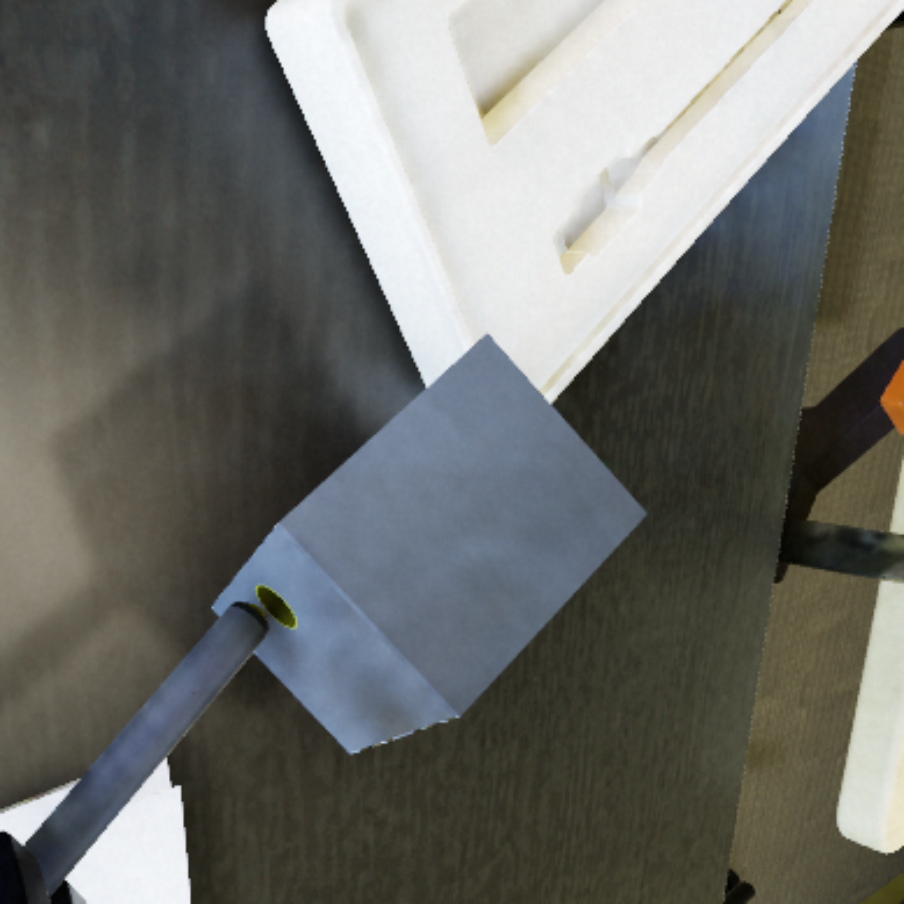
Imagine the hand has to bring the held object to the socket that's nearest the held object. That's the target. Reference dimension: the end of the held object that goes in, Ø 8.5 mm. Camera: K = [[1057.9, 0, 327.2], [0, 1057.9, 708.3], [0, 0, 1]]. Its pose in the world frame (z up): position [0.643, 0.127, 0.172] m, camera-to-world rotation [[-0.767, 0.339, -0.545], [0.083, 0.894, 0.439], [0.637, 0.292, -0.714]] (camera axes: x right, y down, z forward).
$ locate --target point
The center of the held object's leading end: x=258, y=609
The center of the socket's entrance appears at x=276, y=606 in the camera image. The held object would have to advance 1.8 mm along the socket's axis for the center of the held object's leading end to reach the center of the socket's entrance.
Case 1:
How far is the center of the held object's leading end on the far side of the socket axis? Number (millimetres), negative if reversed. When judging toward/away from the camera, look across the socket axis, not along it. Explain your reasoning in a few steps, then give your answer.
Leading end at x=258, y=609, socket at x=276, y=606
Gap along the axis ≈ 1.8 mm
Pushed straight in, it lands at x=265, y=602
Its miss has a component of 5.3 px away from the camera
Scale that way ≈ 1.95 px/mm
Offset = 5.3 / 1.95 = 2.7 mm
=> 2.7
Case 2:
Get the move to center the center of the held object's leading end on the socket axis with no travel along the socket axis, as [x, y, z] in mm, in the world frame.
[0.0, 0.0, 3.3]
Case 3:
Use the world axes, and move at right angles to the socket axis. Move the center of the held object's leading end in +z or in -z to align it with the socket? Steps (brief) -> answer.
Move down in the image ≈ 1.9 mm, along [-0.34, 0.75, 0.57]
Move away from the camera ≈ -2.7 mm, along [-0.23, 0.52, -0.82]
z: 1.9 × 0.57 + -2.7 × -0.82 = 3.3 mm
=> +z
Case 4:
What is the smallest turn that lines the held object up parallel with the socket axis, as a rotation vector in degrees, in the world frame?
[-3, 7, -2]
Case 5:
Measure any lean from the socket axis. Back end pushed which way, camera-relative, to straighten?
Away from the camera.
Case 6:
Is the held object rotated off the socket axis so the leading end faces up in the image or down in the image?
Up
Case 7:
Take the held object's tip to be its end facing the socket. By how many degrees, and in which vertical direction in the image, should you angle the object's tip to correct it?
6° down
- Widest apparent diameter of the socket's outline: 53 px
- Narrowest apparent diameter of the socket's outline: 18 px
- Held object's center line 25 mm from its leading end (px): x=171, y=711
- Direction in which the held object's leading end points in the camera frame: [0.56, -0.73, 0.39]
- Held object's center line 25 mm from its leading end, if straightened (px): x=157, y=703
